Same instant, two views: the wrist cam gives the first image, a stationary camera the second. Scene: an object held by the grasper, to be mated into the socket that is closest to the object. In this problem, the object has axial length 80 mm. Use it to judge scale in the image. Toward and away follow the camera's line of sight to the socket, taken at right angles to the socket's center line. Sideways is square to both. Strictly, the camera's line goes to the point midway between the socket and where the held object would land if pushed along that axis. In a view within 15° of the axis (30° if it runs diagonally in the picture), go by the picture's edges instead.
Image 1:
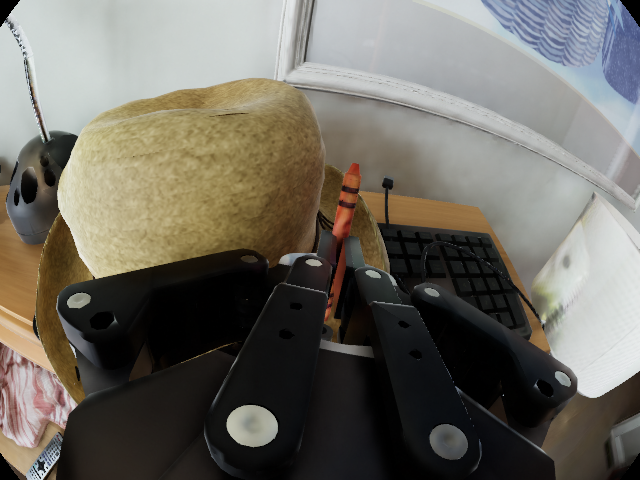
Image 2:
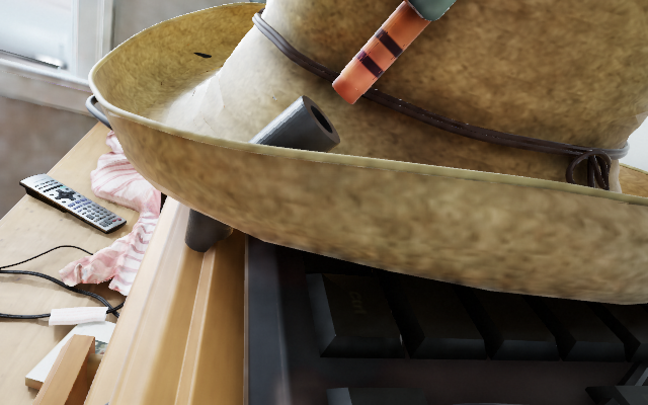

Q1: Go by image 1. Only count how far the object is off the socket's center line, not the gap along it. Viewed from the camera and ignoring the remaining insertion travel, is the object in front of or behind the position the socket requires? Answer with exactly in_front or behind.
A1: in_front
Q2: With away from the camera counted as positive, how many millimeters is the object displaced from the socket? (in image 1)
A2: -1.6 mm
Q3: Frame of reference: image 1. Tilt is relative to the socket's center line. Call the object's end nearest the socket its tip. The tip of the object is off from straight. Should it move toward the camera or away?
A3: toward
